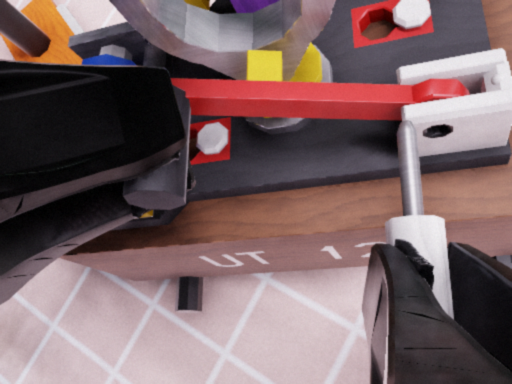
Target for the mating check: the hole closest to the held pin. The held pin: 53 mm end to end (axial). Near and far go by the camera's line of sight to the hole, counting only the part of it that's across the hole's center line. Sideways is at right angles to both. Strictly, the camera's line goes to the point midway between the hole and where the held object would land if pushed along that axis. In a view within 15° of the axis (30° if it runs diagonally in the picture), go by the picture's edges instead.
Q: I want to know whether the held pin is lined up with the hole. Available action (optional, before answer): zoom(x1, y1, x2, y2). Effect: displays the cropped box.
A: zoom(310, 70, 480, 240)
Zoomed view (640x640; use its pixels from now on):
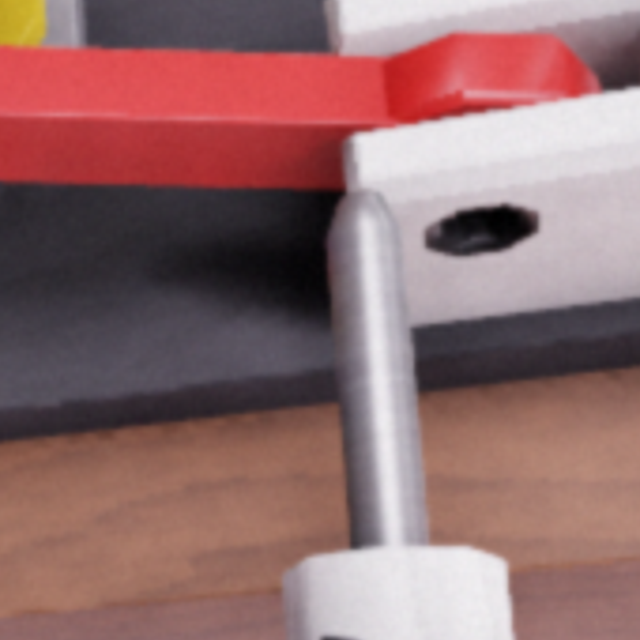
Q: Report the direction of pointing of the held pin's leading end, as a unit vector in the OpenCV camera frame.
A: [0.00, -0.97, 0.24]
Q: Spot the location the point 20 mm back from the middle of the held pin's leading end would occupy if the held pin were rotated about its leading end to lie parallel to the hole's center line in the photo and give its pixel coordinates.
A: [392, 465]
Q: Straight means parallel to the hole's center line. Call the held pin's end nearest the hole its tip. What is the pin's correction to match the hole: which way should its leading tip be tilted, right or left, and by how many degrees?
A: Left, 2 degrees
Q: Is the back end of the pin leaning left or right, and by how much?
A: Left, 2°
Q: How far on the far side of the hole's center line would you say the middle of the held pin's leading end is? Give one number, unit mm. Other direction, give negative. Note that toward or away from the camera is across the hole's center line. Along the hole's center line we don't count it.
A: -11.3
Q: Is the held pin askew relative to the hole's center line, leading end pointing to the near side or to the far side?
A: near side
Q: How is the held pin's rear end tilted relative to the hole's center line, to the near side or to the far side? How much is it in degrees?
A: far side, 6°
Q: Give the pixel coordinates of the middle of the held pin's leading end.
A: [360, 194]
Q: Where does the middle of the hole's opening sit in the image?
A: [480, 230]
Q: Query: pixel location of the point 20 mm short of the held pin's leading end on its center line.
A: [383, 474]
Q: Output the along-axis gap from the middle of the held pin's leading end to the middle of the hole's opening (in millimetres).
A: 1.3 mm
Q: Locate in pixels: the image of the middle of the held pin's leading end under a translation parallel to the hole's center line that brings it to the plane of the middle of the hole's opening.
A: [358, 177]
